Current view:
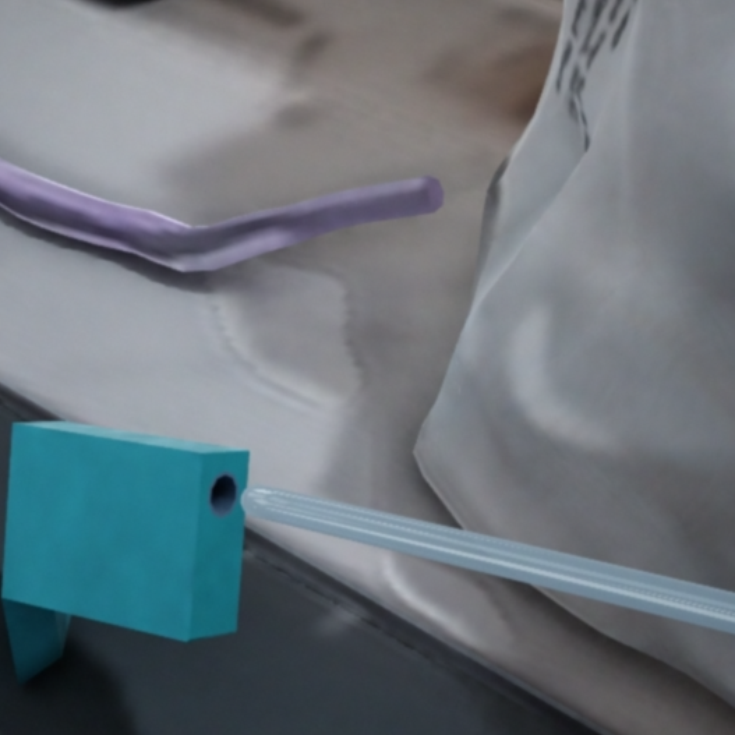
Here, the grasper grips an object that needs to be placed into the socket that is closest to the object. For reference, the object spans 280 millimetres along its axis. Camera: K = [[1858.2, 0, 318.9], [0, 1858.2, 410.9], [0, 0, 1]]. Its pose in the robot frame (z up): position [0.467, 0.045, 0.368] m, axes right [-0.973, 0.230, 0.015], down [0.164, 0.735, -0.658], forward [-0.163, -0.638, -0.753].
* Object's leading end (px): (245, 497)
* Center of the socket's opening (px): (223, 494)
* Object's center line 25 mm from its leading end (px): (340, 520)
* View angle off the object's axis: 50°
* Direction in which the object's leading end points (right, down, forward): [-0.77, -0.15, 0.62]
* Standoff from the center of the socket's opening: 1.1 mm
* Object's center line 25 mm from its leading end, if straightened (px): (344, 515)
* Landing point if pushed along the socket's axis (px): (241, 497)
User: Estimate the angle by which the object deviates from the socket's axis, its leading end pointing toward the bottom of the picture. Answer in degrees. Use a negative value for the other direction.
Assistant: -2
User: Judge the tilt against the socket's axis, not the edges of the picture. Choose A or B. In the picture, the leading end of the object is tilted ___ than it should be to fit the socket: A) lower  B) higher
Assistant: B
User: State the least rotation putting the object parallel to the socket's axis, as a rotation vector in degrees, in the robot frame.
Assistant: [1, -1, 3]
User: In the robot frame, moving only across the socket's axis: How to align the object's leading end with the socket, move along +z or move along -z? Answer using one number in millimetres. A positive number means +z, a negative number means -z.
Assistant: +4.2
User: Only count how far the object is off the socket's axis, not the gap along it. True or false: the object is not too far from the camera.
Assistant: False
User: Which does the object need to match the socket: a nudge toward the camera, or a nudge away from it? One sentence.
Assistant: It needs a nudge toward the camera.
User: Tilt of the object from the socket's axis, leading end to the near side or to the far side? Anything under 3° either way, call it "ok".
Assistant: ok
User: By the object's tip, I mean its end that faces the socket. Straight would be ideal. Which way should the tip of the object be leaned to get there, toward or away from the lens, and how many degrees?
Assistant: Toward the lens, 2°
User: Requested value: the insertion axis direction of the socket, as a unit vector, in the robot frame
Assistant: [0.67, -0.64, -0.38]
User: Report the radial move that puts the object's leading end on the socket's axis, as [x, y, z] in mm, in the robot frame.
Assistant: [4.1, 1.8, 4.2]
